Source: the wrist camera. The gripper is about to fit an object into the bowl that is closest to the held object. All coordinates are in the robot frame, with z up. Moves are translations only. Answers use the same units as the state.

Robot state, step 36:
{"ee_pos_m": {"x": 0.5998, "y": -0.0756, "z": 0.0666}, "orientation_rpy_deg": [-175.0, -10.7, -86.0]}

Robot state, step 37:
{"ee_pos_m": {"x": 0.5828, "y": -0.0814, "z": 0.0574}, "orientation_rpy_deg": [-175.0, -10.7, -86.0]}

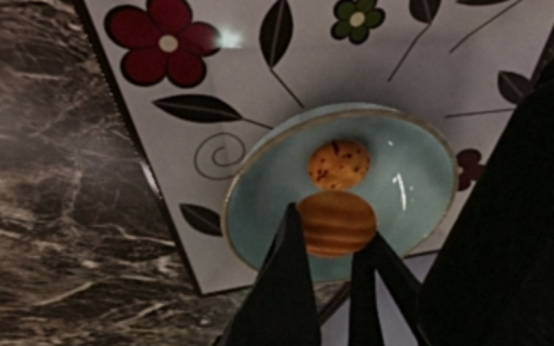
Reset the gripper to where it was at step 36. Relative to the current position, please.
{"x": 0.0170, "y": 0.0058, "z": 0.0092}
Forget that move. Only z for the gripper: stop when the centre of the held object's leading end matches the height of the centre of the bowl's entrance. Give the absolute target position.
{"x": 0.5828, "y": -0.0814, "z": 0.0443}
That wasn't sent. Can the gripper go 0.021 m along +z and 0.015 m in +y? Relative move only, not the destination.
{"x": 0.0000, "y": 0.0150, "z": 0.0210}
